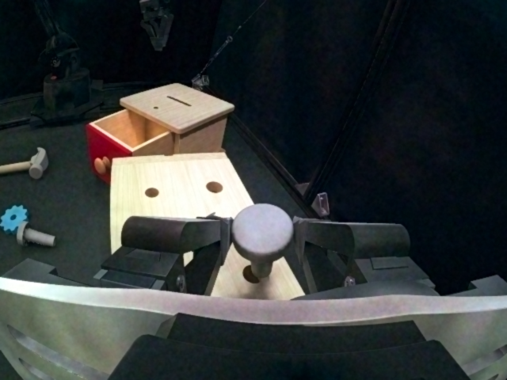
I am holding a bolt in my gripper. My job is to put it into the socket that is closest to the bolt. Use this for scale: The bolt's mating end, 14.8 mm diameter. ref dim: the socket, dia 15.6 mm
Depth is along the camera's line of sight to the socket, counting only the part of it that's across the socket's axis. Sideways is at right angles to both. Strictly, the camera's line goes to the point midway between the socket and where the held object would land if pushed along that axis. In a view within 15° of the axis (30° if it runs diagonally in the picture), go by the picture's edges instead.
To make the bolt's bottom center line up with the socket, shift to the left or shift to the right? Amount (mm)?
left, 4 mm
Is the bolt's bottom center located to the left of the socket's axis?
no
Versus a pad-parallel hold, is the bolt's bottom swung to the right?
yes
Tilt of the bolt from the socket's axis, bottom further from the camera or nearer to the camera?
further
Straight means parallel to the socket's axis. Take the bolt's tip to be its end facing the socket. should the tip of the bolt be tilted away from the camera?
no
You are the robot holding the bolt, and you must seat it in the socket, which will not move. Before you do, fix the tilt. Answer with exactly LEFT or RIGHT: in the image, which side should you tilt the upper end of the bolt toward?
RIGHT
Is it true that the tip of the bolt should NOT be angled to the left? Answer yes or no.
no
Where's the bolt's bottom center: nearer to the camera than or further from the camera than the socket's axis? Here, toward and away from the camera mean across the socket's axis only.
further
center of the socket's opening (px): (253, 273)
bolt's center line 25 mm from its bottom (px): (262, 253)
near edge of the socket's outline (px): (248, 282)
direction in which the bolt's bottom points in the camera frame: [0.02, 0.68, 0.74]
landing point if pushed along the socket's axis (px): (260, 271)
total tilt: 17°
